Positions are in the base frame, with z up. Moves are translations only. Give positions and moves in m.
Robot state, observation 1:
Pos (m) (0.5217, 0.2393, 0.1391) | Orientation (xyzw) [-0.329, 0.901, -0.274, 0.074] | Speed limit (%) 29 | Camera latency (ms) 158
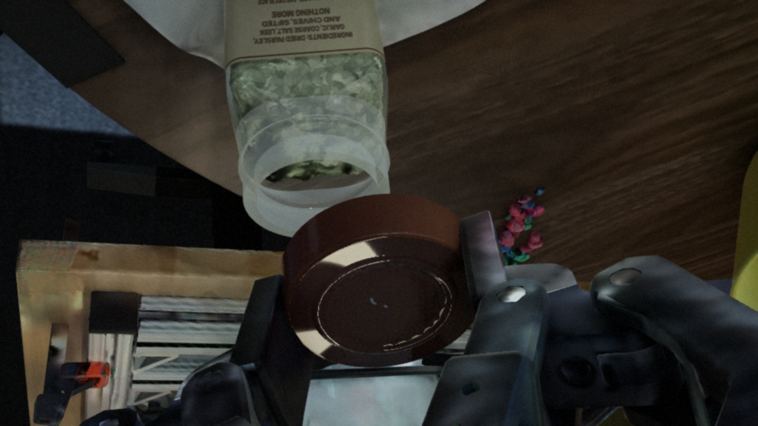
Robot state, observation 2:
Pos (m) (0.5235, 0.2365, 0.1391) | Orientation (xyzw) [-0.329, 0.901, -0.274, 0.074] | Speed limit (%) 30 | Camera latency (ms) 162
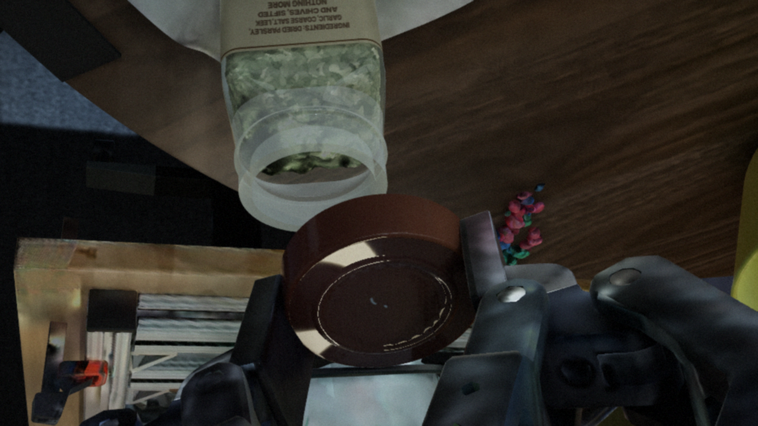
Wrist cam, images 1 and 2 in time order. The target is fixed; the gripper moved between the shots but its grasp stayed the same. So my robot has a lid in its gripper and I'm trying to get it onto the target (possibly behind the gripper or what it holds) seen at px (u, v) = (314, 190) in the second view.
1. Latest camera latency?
162 ms

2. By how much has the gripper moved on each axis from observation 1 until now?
(0.0018, -0.0028, 0.0000)

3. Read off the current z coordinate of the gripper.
0.1391 m
